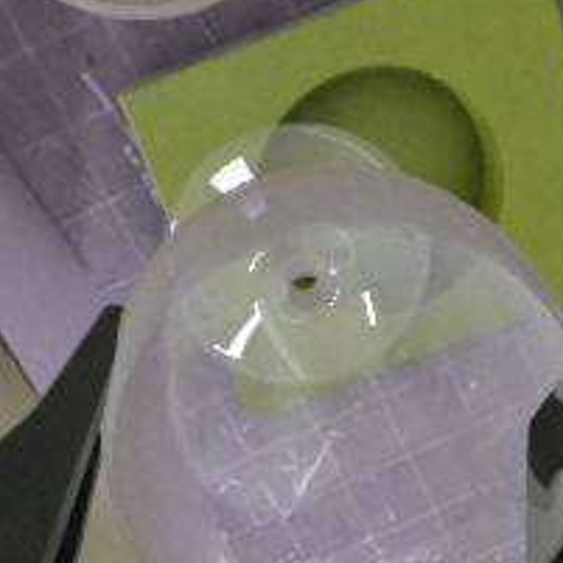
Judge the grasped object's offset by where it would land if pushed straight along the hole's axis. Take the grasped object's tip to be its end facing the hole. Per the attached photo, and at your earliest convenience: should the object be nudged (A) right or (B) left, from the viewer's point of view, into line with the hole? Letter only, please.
A
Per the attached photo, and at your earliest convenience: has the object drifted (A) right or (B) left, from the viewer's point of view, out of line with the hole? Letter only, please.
B
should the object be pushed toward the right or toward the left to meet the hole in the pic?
toward the right
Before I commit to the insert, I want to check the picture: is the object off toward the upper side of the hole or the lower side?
It's off toward the lower side in the picture.
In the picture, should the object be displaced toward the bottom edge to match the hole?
No
